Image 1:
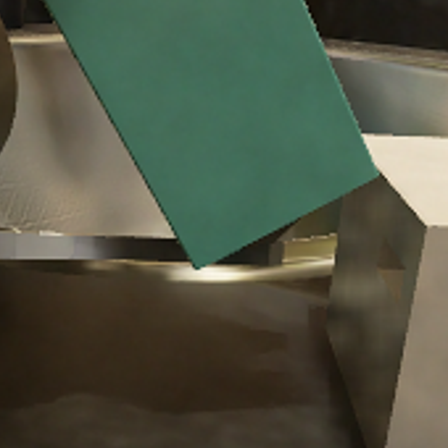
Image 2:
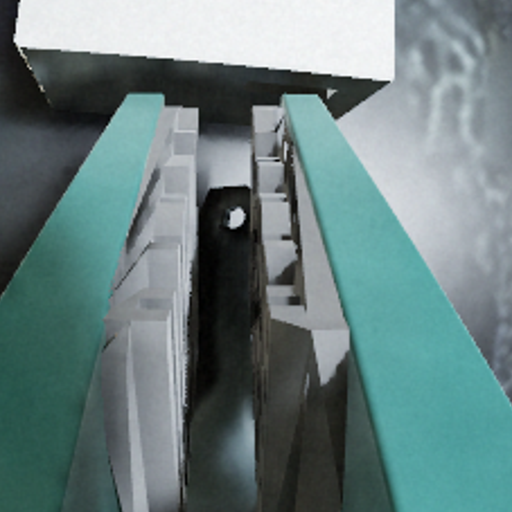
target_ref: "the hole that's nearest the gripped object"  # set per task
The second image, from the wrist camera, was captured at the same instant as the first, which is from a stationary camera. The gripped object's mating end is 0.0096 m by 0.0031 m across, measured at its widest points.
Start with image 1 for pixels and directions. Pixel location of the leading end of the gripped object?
(282, 253)

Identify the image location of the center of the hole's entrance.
(390, 267)

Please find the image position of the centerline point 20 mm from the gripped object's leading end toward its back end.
(131, 248)

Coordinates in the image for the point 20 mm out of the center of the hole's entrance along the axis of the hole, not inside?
(229, 260)

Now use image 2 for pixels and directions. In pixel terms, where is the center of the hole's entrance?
(288, 90)

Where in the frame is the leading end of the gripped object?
(237, 185)

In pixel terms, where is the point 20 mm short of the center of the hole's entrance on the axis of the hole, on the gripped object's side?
(280, 246)

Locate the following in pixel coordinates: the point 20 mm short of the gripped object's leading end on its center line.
(226, 344)

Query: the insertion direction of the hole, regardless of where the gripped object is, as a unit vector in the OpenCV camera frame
[0.07, -0.99, 0.13]

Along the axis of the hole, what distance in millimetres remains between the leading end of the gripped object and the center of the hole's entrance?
12.7 mm

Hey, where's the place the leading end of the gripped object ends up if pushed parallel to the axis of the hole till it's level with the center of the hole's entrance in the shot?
(243, 87)

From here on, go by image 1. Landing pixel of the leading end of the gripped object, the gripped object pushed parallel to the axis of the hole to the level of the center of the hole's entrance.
(378, 258)

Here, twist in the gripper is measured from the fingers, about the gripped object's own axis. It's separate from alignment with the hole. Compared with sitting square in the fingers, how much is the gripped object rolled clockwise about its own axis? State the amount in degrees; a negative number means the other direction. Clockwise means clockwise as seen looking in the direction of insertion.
-13

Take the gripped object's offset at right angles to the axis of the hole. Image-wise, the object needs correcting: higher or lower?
Lower

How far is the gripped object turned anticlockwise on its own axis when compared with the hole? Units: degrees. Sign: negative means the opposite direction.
19

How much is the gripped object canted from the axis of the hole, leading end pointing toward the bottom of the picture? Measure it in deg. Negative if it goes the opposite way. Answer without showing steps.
0

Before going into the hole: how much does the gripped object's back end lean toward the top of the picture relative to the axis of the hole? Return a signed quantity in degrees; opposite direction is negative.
0

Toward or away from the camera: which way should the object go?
Toward the camera

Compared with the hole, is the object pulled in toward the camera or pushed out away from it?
Pushed out
